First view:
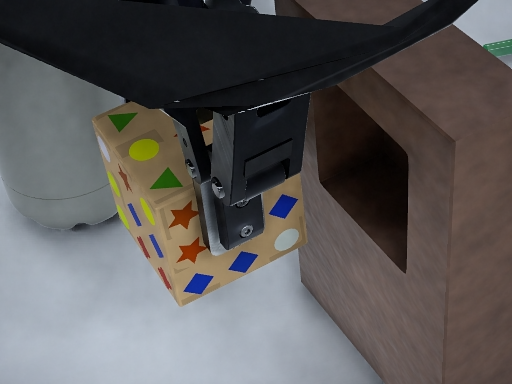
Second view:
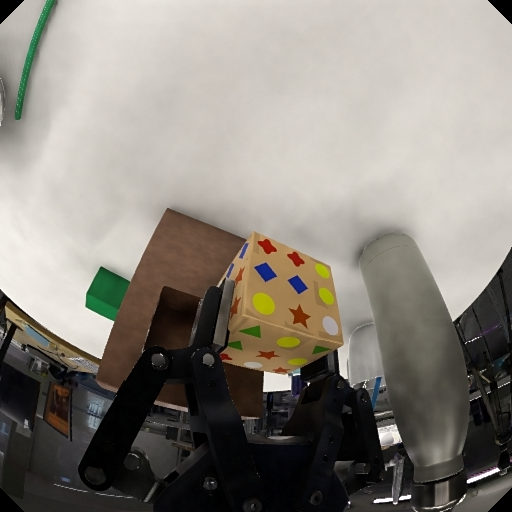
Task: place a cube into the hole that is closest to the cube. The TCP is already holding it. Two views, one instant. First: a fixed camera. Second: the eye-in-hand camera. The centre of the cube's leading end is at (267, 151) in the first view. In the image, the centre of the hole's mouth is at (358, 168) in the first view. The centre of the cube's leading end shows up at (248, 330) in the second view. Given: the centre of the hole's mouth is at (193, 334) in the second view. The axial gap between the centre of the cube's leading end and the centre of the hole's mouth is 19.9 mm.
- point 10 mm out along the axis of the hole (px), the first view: (334, 179)
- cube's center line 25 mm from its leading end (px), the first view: (207, 179)
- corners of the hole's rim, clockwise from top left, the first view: (310, 59), (408, 151), (407, 277), (318, 182)
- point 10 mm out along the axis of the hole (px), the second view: (197, 329)
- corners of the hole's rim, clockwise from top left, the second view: (162, 284), (238, 309), (230, 385), (138, 362)
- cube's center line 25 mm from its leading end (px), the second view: (268, 312)
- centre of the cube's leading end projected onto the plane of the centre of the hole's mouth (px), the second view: (236, 340)
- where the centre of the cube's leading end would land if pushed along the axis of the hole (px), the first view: (313, 131)
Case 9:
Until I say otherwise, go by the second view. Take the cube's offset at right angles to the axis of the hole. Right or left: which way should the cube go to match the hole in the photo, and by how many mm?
Left, 31 mm
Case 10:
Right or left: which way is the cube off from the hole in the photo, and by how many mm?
Right, 31 mm
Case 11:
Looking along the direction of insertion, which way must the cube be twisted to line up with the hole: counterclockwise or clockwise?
counterclockwise
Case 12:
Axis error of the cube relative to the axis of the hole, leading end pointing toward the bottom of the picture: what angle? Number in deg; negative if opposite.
2
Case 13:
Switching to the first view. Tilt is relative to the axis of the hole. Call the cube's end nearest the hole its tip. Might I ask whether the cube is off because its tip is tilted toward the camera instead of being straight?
Yes
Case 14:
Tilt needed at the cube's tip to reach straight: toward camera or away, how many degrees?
Away, 2°
